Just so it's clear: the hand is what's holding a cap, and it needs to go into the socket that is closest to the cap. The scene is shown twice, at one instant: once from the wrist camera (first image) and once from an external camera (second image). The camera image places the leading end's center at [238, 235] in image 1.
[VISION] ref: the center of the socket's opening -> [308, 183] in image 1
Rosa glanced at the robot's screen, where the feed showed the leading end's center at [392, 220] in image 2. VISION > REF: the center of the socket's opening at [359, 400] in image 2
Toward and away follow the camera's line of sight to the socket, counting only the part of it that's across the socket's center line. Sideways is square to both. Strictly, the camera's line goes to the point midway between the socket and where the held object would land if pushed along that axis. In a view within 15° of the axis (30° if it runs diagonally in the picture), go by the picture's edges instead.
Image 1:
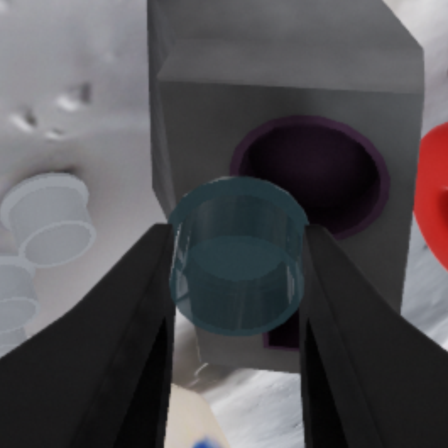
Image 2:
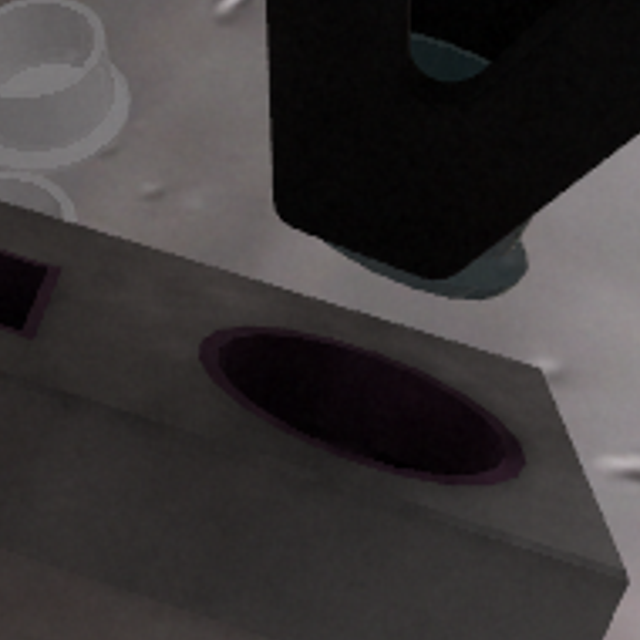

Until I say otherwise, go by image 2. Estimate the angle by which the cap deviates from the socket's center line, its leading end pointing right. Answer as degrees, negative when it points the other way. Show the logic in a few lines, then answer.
Leading end at [392, 220]
10 mm back along its center line: [448, 120]
If it were straight, that would be at [434, 109]
The difference has a component of 17.3 px right
At about 12.58 px/mm, that's 17.3 / 12.58 = 1.4 mm
Its back end leans asin(1.4 / 10) = 8° that way, so its leading end points left
Final answer: -8

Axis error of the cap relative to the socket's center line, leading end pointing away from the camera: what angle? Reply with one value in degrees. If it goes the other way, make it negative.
10

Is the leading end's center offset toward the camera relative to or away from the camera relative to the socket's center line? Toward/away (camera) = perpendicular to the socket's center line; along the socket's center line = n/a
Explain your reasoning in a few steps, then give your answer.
Image 2: leading end at [392, 220], socket at [359, 400]
Image 1: leading end at [238, 235], socket at [308, 183]
Let g be the gap along the axis, d the offset away from image 2's camera, and s the offset to the right in image 2
s ≈ -2.6 mm
In image 2 it looks 15.2 mm out along the axis: 0.94 g + 0.33 d = 15.2
In image 1 it looks -9.2 mm across the axis (right is positive): -1.0 d = -9.2
Solving: g = 12.9 mm, d = 9.2 mm
Final answer: away

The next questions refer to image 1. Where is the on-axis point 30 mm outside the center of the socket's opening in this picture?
[280, 318]

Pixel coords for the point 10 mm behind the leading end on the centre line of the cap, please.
[237, 275]

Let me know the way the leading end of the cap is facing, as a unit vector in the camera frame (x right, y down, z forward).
[0.03, -0.45, 0.89]

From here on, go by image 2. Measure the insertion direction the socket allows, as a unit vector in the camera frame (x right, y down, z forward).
[-0.25, 0.91, 0.33]

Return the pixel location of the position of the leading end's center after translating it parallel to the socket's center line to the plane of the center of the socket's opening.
[342, 356]

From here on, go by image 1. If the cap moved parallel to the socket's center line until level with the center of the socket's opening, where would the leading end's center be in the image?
[253, 184]

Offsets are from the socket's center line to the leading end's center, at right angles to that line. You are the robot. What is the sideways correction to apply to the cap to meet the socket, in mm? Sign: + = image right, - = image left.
+9.1 mm

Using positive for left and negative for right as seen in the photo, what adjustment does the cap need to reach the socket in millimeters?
-9.1 mm
